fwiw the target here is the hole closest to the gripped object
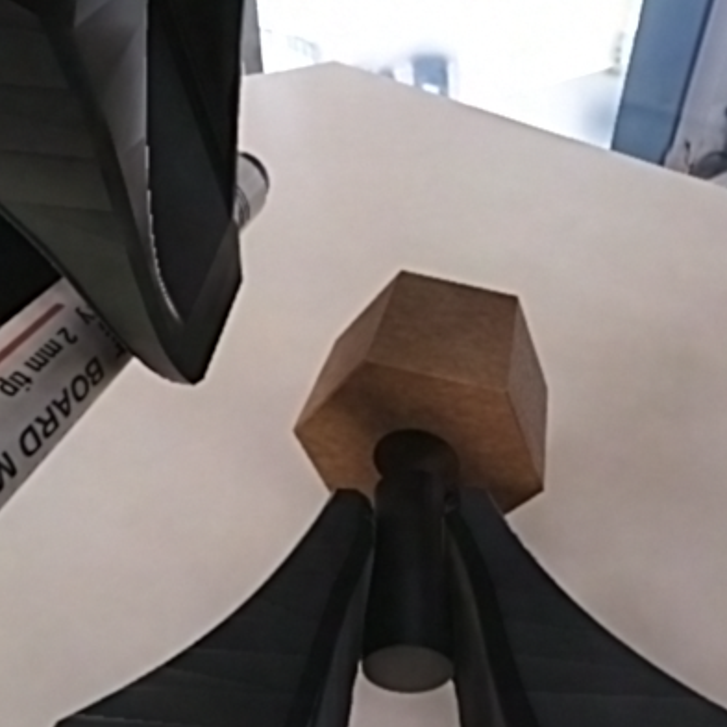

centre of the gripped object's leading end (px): [411, 494]
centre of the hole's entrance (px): [416, 462]
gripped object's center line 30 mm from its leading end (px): [408, 637]
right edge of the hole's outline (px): [459, 473]
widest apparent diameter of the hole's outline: 89 px
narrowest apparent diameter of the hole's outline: 63 px
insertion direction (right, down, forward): [0.19, -0.62, 0.76]
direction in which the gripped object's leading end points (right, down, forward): [0.03, -0.64, 0.77]
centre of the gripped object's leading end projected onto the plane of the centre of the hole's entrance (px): [414, 483]
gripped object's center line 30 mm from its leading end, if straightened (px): [377, 633]

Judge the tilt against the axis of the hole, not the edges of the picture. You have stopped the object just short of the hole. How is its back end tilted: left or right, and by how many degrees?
Right, 9°

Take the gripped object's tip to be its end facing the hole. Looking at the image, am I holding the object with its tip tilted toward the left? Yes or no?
Yes

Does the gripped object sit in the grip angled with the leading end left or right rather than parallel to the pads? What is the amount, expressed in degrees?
0 deg

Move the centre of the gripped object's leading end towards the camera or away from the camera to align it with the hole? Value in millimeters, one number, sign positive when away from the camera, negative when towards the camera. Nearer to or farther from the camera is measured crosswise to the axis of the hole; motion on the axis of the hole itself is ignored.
-5.5

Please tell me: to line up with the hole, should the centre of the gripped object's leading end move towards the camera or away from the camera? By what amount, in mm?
towards, 5.5 mm
